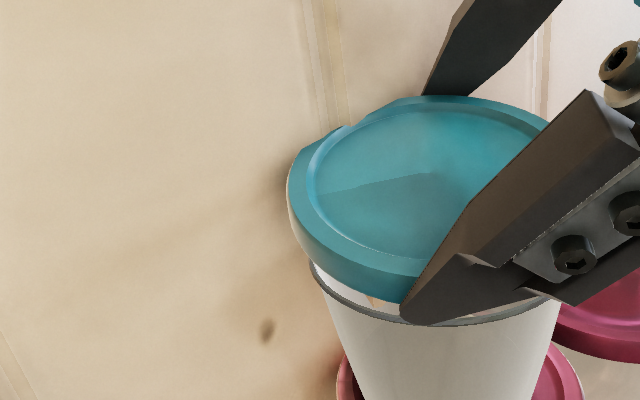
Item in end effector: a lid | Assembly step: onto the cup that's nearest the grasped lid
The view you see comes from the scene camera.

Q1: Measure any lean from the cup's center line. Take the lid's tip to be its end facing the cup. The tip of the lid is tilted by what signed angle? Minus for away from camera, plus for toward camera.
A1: -16°
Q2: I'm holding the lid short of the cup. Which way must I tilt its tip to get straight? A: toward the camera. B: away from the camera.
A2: A
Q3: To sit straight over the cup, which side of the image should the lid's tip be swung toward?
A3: Right
